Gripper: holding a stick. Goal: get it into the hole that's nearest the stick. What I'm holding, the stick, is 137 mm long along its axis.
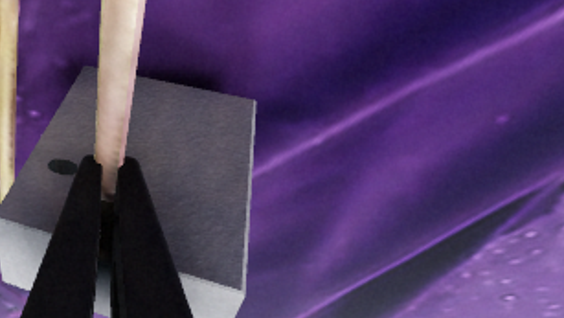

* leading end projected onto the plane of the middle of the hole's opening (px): [105, 197]
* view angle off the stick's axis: 21°

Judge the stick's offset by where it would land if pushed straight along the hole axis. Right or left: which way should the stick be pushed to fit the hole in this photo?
It should be pushed to the left.

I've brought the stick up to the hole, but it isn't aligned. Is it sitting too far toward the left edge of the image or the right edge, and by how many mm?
The right edge, 8.8 mm

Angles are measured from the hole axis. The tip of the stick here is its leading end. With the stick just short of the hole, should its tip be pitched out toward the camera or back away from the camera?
Out toward the camera

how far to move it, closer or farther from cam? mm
farther, 7.9 mm

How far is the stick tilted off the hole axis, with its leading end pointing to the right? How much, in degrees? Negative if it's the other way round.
1
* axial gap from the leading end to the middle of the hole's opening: 1.0 mm
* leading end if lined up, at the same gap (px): [63, 163]
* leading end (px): [105, 194]
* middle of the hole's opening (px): [63, 166]
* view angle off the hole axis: 43°
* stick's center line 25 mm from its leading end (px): [111, 133]
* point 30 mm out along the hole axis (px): [61, 42]
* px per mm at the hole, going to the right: 4.8
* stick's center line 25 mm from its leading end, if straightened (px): [113, 92]
